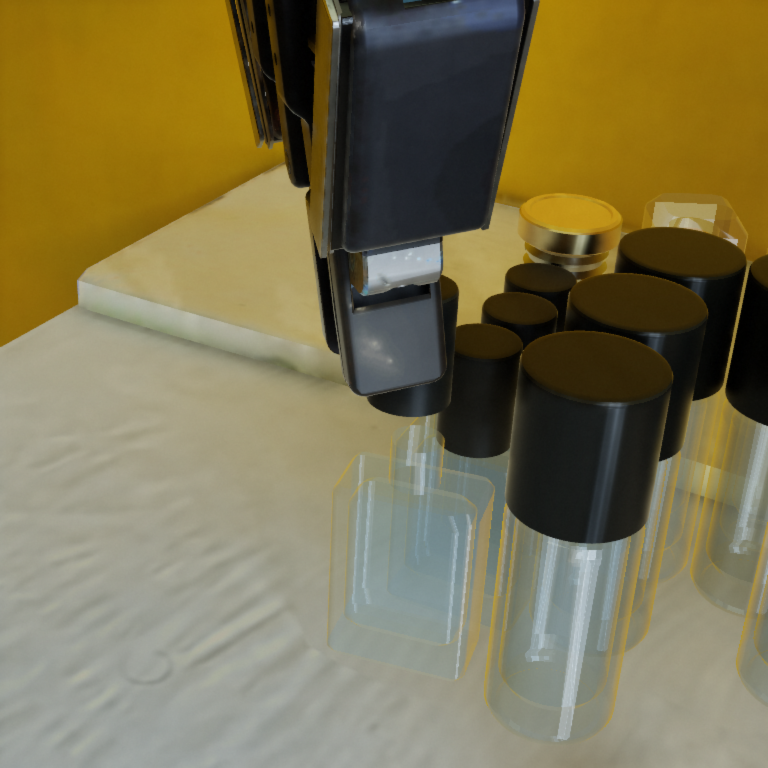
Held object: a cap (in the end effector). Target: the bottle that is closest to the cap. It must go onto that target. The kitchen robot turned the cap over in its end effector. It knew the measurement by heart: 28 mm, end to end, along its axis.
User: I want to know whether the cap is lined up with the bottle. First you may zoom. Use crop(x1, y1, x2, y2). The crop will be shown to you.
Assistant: crop(320, 330, 480, 490)
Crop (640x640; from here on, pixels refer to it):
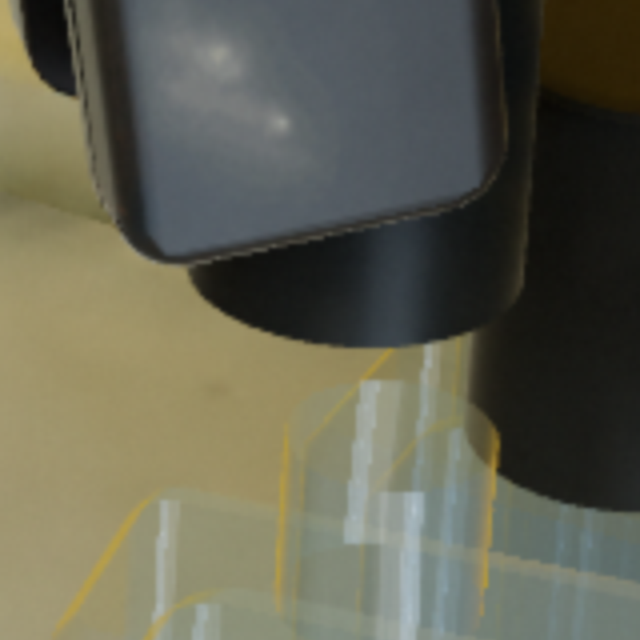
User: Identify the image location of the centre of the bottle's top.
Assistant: [391, 435]
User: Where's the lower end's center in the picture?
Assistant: [354, 267]
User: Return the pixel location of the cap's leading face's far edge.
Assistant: [360, 191]
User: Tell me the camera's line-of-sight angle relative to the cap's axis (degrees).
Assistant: 63°
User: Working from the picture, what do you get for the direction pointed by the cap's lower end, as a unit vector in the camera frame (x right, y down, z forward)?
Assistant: [-0.05, 0.89, 0.45]
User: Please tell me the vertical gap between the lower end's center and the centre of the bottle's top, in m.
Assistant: 0.012 m
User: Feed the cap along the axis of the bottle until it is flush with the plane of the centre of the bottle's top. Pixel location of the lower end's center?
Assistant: [341, 450]
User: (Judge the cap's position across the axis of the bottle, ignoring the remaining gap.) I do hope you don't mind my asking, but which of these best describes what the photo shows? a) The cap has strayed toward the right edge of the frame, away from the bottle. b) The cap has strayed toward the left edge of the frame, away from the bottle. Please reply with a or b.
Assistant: b
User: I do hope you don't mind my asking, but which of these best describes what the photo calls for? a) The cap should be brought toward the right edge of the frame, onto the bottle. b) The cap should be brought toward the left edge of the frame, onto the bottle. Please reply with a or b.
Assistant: a
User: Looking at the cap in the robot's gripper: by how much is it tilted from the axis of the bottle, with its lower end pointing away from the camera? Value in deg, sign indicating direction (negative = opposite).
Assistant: -2
